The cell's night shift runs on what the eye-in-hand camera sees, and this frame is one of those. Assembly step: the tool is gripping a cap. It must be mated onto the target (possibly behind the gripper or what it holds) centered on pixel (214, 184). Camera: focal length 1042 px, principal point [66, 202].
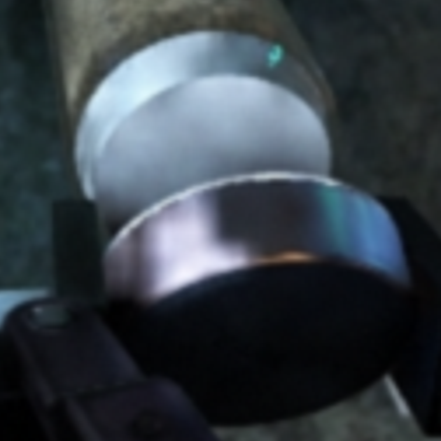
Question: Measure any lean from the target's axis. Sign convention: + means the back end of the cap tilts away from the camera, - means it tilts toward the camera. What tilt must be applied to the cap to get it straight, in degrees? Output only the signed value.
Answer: -13
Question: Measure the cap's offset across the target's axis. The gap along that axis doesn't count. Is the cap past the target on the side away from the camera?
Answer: Yes
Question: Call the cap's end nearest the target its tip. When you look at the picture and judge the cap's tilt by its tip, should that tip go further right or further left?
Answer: The tip should go further left.
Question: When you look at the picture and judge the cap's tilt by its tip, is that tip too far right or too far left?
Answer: The tip is too far right.
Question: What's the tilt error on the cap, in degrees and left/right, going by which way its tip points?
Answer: 4° right
